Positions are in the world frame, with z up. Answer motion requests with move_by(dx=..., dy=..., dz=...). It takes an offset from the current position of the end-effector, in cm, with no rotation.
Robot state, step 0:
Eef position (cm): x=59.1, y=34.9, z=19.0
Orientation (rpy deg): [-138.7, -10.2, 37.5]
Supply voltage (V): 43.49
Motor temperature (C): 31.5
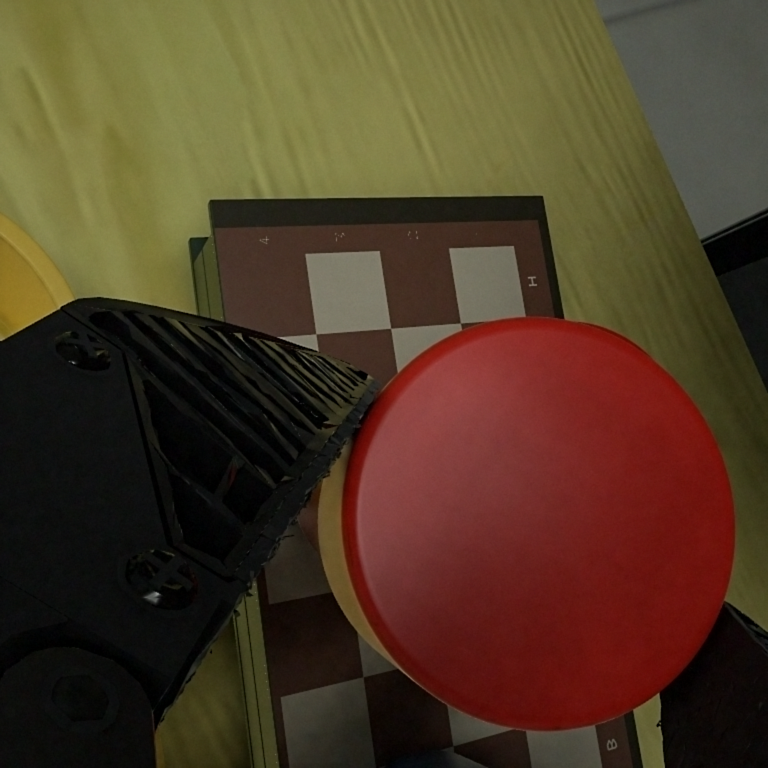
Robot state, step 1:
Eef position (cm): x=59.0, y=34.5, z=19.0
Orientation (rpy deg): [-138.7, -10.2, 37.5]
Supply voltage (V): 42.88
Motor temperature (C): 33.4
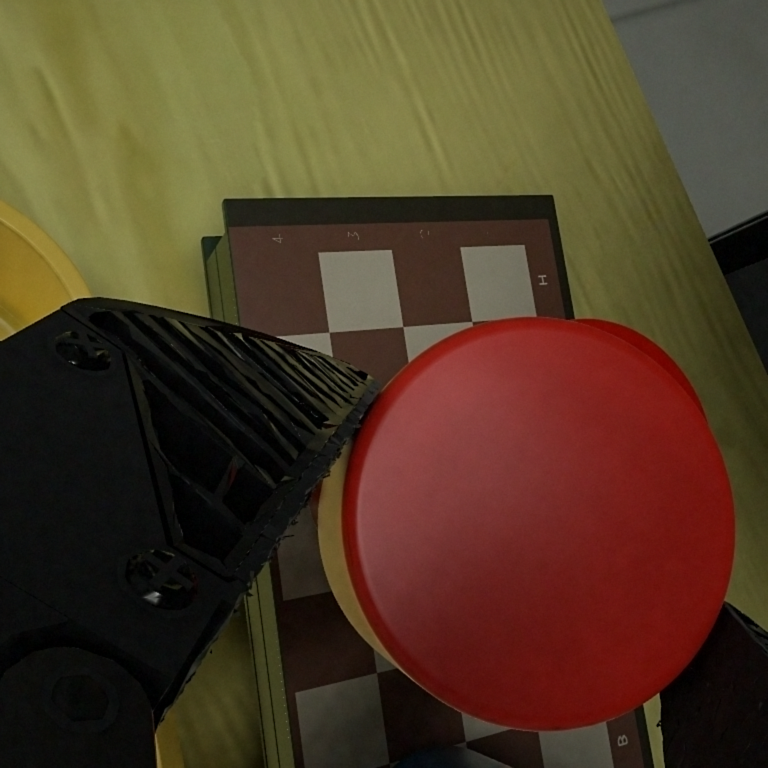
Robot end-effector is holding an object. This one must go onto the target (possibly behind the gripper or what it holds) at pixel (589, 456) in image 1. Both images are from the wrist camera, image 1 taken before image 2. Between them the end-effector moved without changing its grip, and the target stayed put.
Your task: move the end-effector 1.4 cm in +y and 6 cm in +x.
move_by(dx=6.0, dy=1.4, dz=0.0)
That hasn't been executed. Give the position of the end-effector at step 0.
x=59.1, y=34.9, z=19.0
